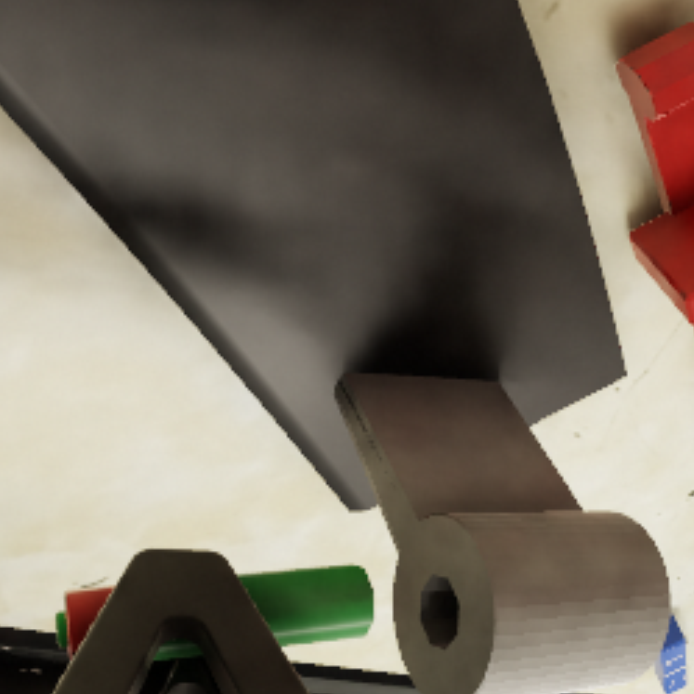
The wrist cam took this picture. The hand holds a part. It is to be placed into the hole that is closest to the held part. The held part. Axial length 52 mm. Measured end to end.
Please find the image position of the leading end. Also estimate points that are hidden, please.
(362, 600)
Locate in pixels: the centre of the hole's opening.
(439, 612)
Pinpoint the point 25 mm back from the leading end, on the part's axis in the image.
(220, 614)
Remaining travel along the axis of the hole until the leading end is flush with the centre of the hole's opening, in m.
0.0157 m
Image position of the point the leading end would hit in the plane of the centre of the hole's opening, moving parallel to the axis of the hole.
(440, 594)
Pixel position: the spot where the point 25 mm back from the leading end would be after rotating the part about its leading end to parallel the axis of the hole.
(224, 609)
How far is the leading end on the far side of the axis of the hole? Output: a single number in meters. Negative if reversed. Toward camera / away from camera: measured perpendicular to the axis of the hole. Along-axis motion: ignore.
-0.0008
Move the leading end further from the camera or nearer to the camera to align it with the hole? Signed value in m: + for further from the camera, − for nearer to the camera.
0.0008
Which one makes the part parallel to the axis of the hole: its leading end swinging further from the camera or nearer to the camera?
further
